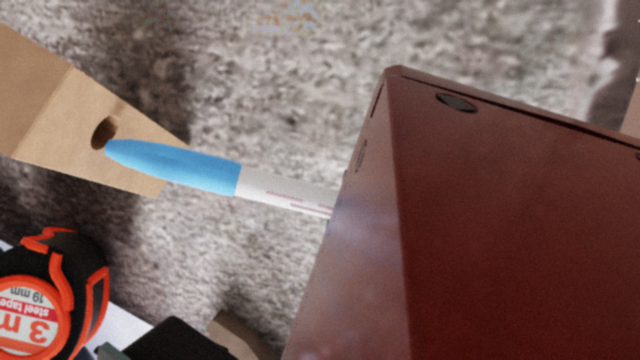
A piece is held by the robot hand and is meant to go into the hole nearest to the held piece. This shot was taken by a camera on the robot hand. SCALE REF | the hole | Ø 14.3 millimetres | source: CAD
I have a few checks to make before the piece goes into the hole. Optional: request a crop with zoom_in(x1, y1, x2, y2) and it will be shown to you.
zoom_in(30, 80, 210, 260)
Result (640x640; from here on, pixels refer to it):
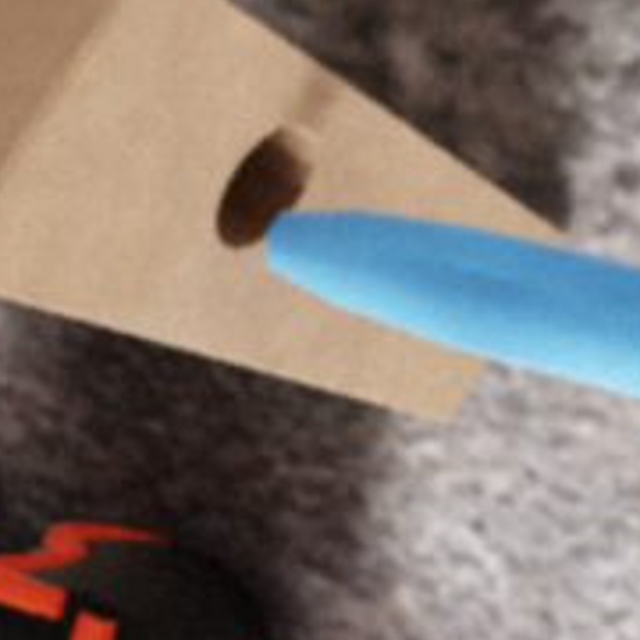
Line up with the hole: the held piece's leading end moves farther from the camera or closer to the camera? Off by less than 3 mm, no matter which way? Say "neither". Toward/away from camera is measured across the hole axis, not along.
neither
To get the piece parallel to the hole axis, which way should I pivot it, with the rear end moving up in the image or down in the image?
Down
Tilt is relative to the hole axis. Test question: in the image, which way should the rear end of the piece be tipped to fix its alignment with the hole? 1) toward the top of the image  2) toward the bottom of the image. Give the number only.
2
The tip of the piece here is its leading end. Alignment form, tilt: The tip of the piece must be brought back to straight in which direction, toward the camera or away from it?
The tip must be brought back 10° away from the camera.
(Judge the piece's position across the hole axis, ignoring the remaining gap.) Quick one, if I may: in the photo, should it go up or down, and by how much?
Up, 4.3 mm
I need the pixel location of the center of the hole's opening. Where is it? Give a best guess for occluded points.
(267, 186)
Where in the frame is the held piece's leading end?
(265, 236)
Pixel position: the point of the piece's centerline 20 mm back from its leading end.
(464, 286)
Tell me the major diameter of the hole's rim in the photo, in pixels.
143
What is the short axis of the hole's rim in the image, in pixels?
69
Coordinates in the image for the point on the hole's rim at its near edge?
(236, 167)
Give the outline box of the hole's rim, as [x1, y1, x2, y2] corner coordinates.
[215, 123, 316, 249]
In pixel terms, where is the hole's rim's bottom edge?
(226, 247)
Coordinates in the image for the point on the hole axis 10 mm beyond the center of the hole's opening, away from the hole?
(348, 235)
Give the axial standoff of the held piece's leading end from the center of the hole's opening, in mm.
3.3
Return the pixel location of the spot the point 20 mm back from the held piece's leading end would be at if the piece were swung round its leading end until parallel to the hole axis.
(430, 336)
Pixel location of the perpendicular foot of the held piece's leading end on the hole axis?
(293, 202)
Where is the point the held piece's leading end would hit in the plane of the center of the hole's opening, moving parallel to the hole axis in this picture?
(238, 220)
